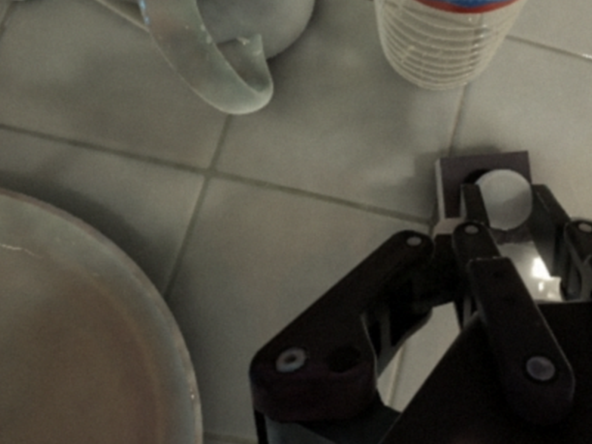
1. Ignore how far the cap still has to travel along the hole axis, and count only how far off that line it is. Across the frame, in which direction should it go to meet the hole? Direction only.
left

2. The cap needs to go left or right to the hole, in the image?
Left
